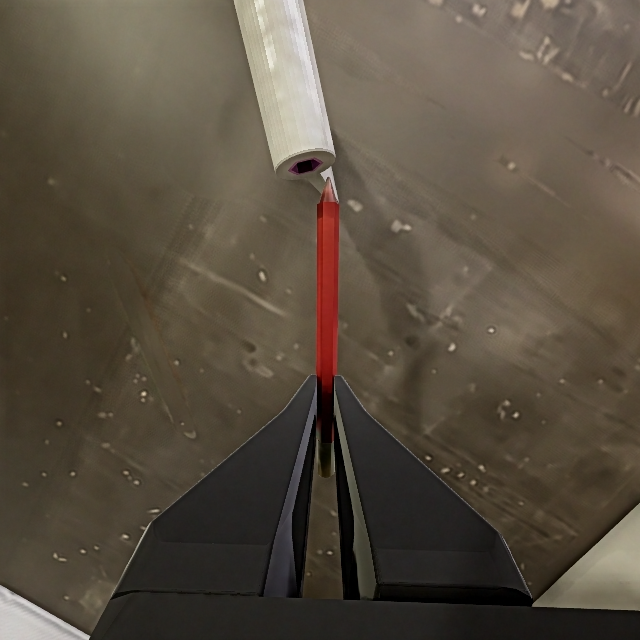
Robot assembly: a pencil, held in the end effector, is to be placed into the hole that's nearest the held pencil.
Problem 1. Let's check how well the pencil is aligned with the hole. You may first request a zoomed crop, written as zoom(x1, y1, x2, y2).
zoom(250, 140, 390, 280)
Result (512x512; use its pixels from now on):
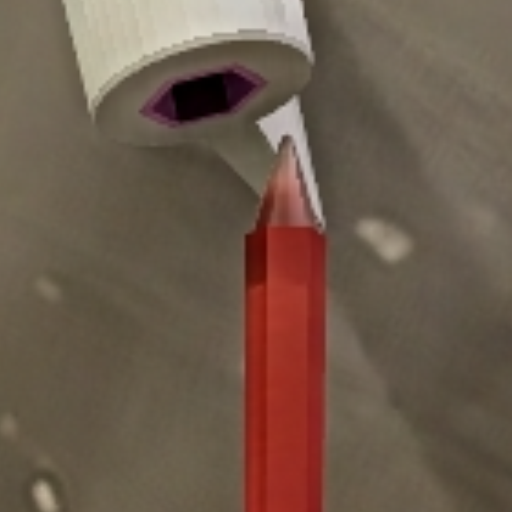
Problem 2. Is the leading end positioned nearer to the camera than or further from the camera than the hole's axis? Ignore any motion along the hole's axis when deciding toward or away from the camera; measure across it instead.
further
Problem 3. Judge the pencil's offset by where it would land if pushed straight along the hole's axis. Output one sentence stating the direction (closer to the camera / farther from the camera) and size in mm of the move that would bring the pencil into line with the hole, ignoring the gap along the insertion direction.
Move it 7 mm closer to the camera.
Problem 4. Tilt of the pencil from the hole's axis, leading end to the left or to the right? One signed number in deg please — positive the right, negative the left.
13
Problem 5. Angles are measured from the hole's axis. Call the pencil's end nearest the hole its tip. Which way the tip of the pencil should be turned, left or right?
It should be turned to the left.
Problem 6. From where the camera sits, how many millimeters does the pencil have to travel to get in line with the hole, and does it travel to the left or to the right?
7 mm, to the left
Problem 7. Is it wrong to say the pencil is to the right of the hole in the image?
No
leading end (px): [287, 132]
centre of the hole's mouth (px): [203, 97]
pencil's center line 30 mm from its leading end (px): [284, 435]
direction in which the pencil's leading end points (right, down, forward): [0.01, -0.99, -0.13]
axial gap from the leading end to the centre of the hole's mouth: 3 mm
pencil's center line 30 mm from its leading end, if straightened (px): [350, 428]
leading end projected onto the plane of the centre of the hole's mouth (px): [281, 105]
